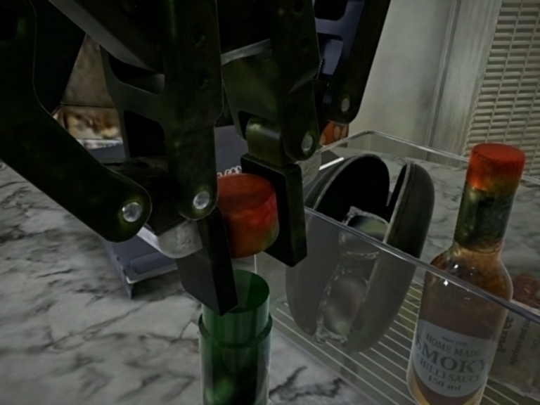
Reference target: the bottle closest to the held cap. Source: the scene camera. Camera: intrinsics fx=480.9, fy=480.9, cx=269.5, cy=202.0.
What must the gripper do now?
Tilt the held cap's top 8° right and 4° away from the camera, pivoting on its lower end. Move the held cap 1 mm left and 3 mm towards the camera. Then push it straight on.
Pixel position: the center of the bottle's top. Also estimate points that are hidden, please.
(235, 290)
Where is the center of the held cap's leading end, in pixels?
(239, 233)
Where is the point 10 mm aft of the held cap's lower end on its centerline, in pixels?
(234, 207)
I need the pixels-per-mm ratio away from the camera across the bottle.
1.9
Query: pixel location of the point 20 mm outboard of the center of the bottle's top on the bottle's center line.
(234, 239)
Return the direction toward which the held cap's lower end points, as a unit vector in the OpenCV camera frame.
[0.10, 0.84, 0.54]
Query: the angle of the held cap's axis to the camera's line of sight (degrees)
54
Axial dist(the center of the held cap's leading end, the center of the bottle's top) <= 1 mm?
No
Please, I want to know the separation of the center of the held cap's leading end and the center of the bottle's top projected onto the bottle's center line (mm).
20
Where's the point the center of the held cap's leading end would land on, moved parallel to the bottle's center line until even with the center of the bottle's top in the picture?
(239, 284)
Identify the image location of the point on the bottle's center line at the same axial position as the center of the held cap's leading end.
(234, 238)
